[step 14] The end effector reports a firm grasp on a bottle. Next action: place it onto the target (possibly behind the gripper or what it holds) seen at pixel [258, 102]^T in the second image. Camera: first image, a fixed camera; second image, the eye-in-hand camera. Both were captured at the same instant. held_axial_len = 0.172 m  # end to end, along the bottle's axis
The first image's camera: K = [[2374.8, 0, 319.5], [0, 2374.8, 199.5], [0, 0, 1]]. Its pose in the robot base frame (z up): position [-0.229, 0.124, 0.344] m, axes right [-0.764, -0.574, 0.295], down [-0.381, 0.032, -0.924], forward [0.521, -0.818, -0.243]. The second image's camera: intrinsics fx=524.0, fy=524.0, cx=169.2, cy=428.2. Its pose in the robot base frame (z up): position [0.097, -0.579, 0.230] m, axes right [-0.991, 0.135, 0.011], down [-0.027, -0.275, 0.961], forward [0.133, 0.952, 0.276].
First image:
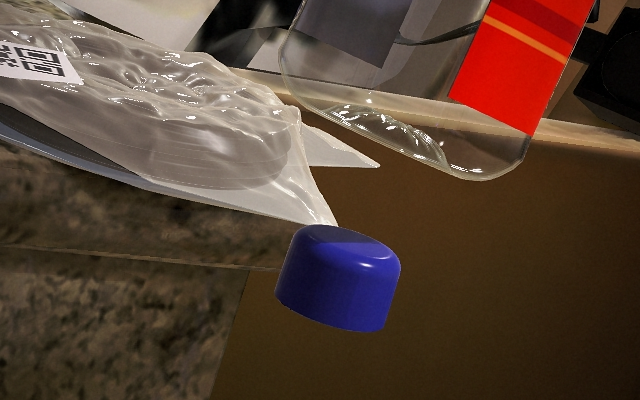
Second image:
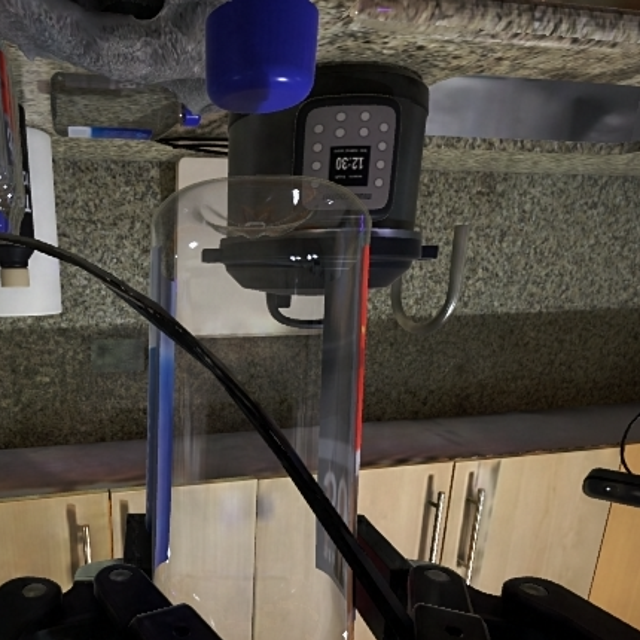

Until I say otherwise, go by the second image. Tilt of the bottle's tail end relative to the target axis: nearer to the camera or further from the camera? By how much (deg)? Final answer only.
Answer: nearer, 13°

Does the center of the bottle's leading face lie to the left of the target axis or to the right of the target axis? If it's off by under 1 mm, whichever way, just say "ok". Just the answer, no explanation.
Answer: ok

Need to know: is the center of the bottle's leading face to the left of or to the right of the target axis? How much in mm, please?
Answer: 0 mm

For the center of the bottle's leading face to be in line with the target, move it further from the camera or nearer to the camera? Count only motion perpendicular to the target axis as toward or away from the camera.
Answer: further

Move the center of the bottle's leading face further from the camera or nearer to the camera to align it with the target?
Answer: further
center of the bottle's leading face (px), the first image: (384, 143)
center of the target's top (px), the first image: (351, 240)
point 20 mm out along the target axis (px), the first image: (373, 171)
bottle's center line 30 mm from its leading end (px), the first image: (431, 40)
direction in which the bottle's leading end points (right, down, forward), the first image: [-0.41, 0.91, 0.05]
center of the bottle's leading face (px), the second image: (255, 206)
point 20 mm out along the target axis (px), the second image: (256, 177)
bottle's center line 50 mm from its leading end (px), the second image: (250, 371)
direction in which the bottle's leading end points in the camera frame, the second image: [0.02, -1.00, -0.06]
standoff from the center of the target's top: 28 mm
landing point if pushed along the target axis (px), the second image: (258, 101)
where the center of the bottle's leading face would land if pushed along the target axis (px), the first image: (352, 240)

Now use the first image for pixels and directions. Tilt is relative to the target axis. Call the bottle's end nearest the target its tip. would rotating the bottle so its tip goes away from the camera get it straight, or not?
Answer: yes

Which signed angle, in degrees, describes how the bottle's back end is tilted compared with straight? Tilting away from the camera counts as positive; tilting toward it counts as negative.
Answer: +11°
